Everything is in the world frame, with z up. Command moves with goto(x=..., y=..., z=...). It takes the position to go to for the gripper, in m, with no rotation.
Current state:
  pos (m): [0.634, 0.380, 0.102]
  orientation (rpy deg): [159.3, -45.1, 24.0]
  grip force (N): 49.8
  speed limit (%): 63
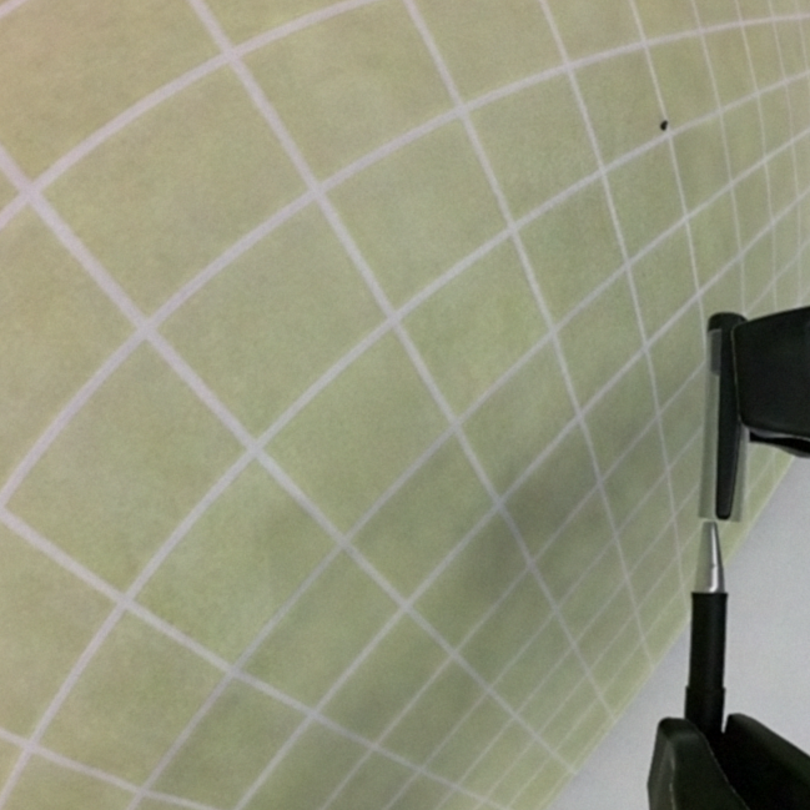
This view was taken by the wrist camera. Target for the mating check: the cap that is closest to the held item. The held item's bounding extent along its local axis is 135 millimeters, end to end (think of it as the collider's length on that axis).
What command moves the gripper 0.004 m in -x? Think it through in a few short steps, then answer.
Now at [0.634, 0.380, 0.102]
Move by [-0.004, 0.000, 0.000]
x: 0.634 - 0.004 = 0.630
y: 0.380 + 0.000 = 0.380
z: 0.102 + 0.000 = 0.102
Final answer: goto(x=0.630, y=0.380, z=0.102)
